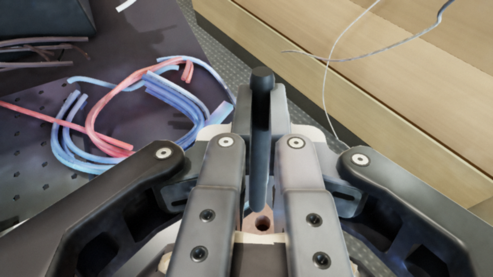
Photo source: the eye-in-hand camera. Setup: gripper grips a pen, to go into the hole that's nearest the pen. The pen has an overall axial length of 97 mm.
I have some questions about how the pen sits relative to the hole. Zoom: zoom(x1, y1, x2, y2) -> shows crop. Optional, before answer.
zoom(210, 140, 310, 240)
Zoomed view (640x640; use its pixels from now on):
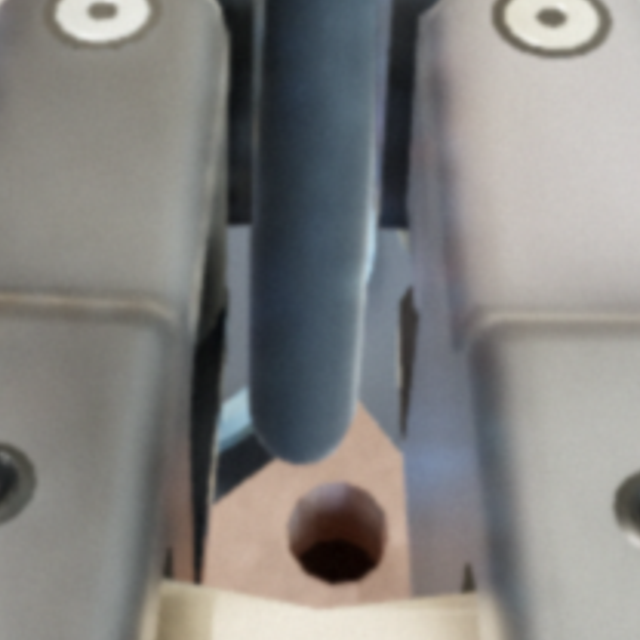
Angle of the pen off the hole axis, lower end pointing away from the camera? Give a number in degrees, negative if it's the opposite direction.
-16
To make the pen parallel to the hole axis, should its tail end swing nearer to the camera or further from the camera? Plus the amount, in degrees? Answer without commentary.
16 degrees nearer
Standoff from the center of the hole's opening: 30.2 mm
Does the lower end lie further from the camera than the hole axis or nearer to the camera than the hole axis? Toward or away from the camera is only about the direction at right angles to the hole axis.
Further
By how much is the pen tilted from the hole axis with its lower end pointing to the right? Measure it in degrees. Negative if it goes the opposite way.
-1
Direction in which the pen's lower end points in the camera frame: [0.00, 0.74, 0.68]
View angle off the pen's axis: 34 degrees
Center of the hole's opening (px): (337, 532)
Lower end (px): (300, 427)
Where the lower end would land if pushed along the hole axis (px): (302, 511)
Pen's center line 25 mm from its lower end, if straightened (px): (299, 337)
